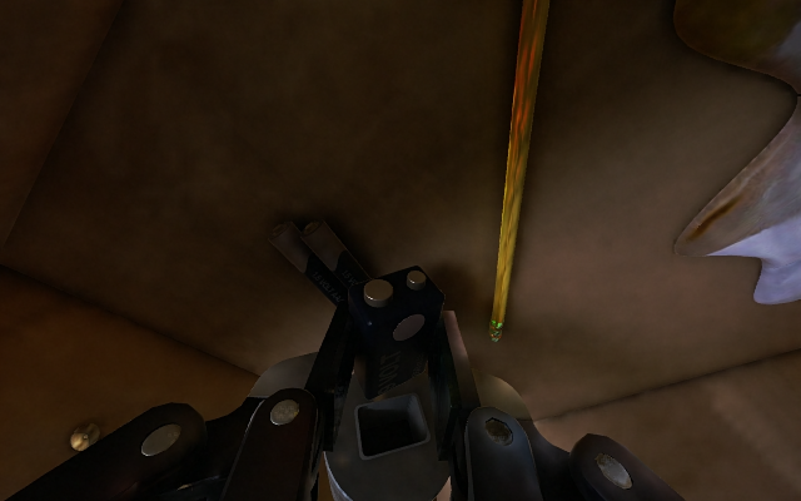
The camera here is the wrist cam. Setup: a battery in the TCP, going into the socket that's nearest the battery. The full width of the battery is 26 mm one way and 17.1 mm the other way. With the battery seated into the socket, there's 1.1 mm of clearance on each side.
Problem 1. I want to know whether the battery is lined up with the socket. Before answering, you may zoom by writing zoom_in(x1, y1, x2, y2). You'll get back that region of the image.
zoom_in(250, 221, 530, 501)
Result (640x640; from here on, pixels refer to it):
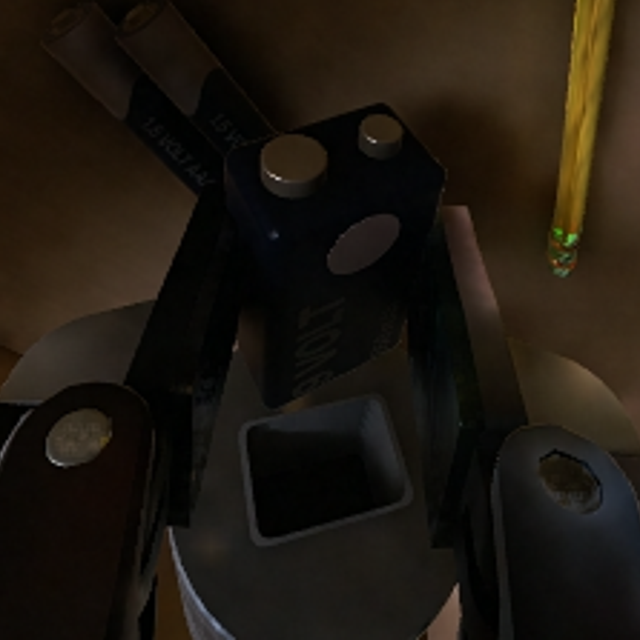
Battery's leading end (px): (315, 337)
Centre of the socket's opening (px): (324, 462)
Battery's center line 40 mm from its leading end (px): (334, 183)
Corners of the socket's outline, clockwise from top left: (244, 427), (377, 396), (408, 499), (259, 542)
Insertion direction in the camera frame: [-0.11, 0.79, 0.60]
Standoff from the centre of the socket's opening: 29.6 mm
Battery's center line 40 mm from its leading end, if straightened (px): (339, 184)
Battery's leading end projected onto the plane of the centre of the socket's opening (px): (304, 412)
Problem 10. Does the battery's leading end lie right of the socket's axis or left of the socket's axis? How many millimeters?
Left, 5.7 mm
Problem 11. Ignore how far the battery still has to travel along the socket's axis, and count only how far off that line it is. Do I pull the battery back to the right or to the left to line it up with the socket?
right
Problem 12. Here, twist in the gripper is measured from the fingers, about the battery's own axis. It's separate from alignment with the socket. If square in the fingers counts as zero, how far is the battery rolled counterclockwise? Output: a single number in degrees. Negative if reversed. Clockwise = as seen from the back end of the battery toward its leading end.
+31
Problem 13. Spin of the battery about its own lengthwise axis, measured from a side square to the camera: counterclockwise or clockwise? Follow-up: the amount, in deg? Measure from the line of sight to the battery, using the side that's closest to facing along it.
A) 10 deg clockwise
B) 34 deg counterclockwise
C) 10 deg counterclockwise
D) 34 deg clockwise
B
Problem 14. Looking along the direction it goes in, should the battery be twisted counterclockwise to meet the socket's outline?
No.
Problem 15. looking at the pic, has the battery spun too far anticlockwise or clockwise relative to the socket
anticlockwise
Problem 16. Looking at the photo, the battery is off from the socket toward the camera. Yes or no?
No
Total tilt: 1 deg
